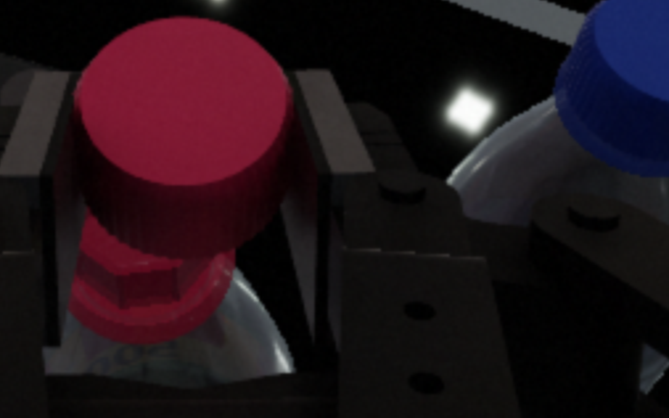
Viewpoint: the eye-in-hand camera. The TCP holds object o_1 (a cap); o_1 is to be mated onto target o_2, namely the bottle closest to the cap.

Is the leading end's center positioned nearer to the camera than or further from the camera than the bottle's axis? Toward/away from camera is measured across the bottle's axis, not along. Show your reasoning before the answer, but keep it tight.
Leading end at (183, 162), bottle at (139, 204)
Gap along the axis ≈ 22.7 mm
Pushed straight on, it lands at (185, 238)
Its miss has a component of 36.3 px nearer to the camera
Scale that way ≈ 5.66 px/mm
Offset = 36.3 / 5.66 = 6.4 mm
=> nearer
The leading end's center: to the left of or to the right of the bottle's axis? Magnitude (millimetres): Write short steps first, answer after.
Leading end at (183, 162), bottle at (139, 204)
Gap along the axis ≈ 22.7 mm
Pushed straight on, it lands at (185, 238)
Its miss has a component of 44.6 px to the right
Scale that way ≈ 6.24 px/mm
Offset = 44.6 / 6.24 = 7.1 mm
=> right, 7.1 mm
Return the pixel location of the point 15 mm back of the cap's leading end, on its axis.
(183, 100)
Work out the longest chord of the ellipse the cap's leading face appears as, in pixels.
213 px
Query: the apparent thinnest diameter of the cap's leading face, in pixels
183 px
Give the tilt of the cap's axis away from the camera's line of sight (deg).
33°
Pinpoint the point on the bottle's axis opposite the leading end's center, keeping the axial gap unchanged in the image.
(131, 127)
